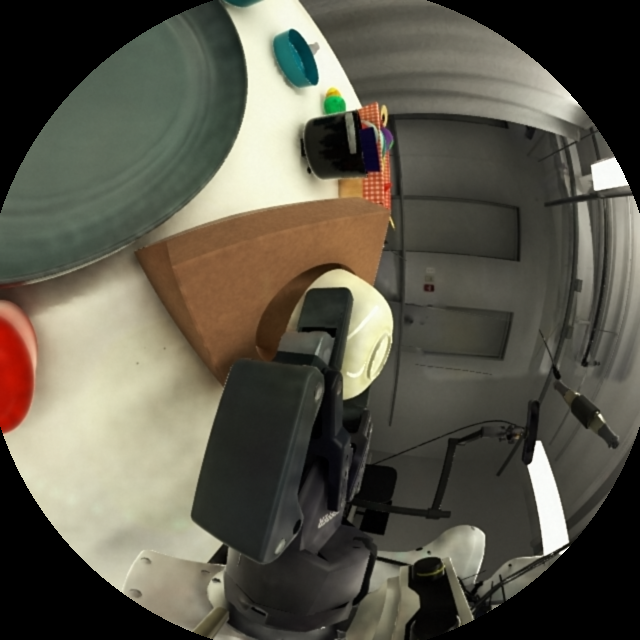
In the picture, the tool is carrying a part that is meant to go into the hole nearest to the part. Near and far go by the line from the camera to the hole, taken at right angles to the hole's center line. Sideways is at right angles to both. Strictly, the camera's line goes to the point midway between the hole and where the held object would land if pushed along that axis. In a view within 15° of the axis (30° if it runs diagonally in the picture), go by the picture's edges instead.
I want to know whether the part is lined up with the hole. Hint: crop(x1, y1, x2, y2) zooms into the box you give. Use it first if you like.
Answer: crop(220, 220, 430, 430)
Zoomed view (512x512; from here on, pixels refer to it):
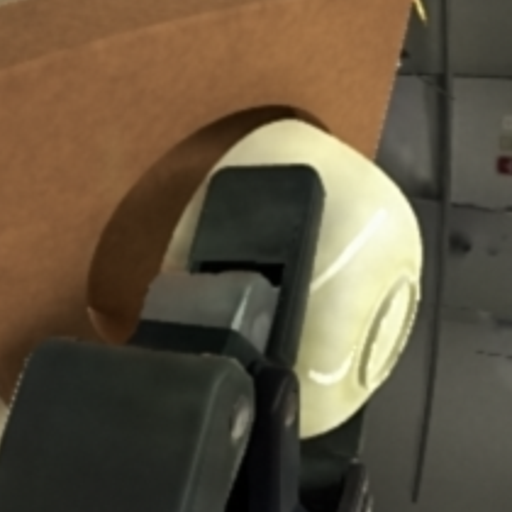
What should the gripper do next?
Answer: Tilt the part's tail end 20.2° left, pivoting on its leading end. Then guide it straight in.
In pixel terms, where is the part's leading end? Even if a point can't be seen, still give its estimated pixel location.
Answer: [260, 278]
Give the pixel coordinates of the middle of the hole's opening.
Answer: [226, 245]
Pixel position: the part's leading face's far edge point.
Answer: [305, 323]
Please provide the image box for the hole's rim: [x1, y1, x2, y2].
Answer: [87, 104, 338, 355]
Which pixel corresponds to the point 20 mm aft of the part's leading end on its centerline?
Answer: [327, 306]
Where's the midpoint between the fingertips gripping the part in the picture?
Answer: [321, 243]
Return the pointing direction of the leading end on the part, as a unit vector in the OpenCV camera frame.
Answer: [-0.80, -0.32, 0.51]
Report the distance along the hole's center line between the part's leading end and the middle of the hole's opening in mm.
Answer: 14.7 mm
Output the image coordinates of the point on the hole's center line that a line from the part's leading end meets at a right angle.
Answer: [259, 279]
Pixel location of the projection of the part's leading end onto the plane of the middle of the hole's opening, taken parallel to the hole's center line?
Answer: [227, 243]
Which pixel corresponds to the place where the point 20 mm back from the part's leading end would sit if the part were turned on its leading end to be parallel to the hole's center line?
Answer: [310, 330]
